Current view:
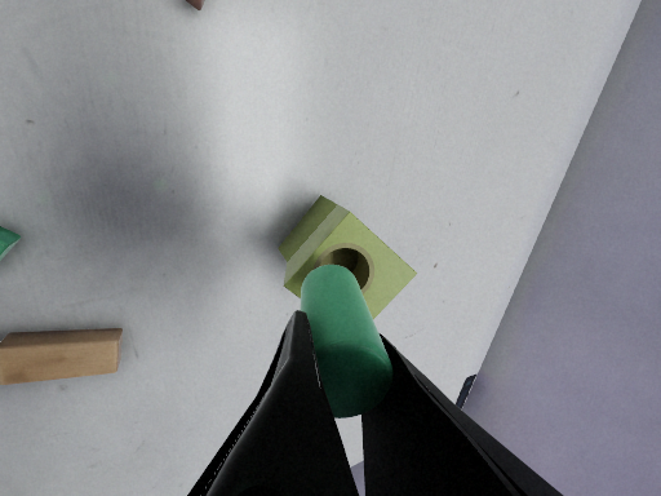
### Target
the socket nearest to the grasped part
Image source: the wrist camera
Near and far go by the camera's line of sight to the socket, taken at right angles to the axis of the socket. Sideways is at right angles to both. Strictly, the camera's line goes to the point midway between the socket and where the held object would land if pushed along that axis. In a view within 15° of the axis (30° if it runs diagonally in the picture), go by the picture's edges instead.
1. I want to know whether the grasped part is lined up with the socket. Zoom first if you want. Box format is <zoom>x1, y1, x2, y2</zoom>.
<zoom>200, 190, 410, 400</zoom>
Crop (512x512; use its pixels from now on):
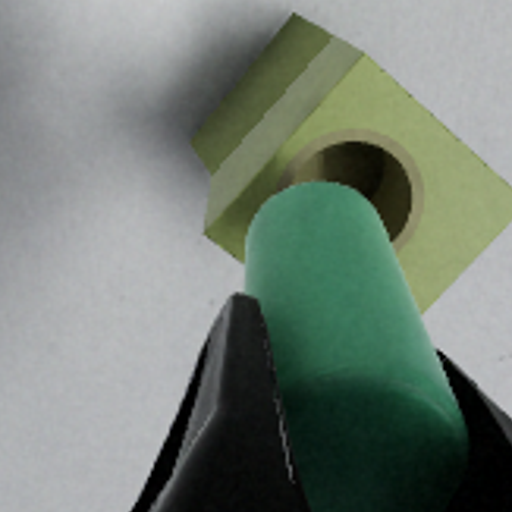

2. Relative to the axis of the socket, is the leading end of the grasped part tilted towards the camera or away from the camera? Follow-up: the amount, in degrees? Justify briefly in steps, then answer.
If it were straight, the grasped part would be seen about 24° from end-on
It's seen about 28° from end-on
Its tail end leans 28 - 24 = 4° away from the camera, so its leading end points towards the camera
Answer: 4 deg towards

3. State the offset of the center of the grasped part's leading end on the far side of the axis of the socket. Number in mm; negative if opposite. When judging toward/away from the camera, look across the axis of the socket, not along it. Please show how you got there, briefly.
Leading end at (315, 243), socket at (350, 202)
Gap along the axis ≈ 26.3 mm
Pushed straight in, it lands at (303, 203)
Its miss has a component of 16.6 px towards the camera
Scale that way ≈ 3.63 px/mm
Offset = 16.6 / 3.63 = 4.6 mm
Answer: -4.6
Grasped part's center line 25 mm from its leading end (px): (326, 308)
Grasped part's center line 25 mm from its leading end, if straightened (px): (330, 297)
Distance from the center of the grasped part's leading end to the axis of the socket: 12.1 mm
